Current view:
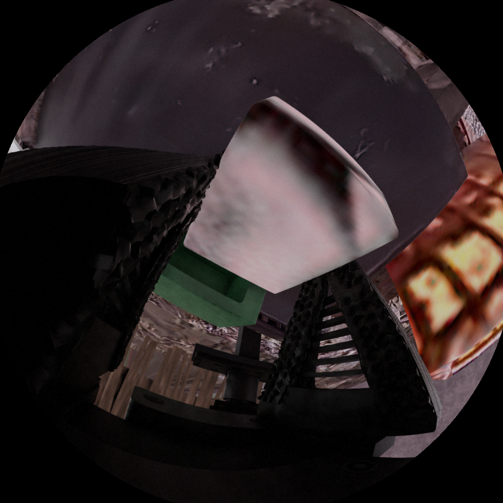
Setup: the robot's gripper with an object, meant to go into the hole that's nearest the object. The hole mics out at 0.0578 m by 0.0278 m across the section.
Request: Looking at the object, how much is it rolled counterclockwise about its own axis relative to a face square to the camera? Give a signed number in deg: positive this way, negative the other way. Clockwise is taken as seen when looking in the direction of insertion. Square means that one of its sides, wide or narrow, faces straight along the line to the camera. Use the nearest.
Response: +22
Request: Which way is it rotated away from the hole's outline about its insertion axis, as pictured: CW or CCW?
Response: CCW
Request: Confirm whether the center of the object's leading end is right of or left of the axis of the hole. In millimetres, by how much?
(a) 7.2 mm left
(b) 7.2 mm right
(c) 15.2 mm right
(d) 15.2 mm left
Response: c
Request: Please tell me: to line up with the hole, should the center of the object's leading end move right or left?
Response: left
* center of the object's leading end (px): (238, 253)
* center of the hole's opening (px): (205, 256)
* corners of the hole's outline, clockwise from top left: (174, 211), (257, 262), (241, 304), (145, 248)
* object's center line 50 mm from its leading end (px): (305, 192)
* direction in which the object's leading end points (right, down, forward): [-0.48, 0.40, 0.78]
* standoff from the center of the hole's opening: 9.6 mm
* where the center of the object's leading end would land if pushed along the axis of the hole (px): (231, 260)
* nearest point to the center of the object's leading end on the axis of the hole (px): (210, 249)
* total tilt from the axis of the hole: 1 degree
